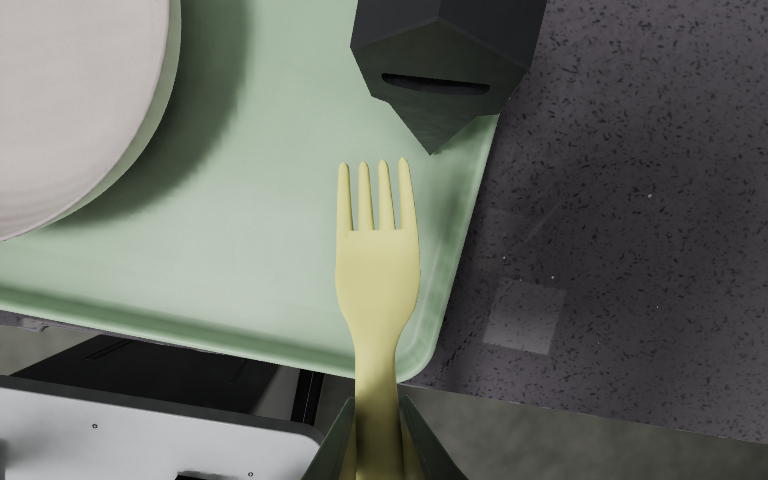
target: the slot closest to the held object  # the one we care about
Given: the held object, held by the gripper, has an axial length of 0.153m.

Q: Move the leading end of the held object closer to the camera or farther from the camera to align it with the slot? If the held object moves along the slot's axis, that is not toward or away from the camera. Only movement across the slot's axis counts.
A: Closer
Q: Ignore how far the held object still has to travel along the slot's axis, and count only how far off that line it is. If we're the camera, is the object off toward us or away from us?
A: away from us
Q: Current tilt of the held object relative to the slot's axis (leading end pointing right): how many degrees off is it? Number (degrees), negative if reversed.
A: -14.0
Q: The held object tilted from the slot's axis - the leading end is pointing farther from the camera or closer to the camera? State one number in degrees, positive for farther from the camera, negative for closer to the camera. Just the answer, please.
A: -1.0
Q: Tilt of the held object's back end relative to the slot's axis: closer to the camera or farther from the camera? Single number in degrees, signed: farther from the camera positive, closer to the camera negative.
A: +1.0
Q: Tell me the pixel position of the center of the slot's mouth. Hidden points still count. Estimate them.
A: [433, 86]
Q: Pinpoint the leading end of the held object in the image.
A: [373, 160]
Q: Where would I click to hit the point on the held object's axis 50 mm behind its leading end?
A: [380, 318]
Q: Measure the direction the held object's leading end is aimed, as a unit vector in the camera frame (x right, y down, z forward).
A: [-0.04, -0.99, -0.12]
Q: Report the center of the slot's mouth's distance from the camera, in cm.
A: 8.3 cm
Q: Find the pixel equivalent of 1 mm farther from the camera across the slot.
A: 1.9
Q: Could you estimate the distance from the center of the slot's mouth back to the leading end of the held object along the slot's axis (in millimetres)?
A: 21 mm
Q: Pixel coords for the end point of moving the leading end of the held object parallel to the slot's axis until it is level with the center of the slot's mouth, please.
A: [387, 86]
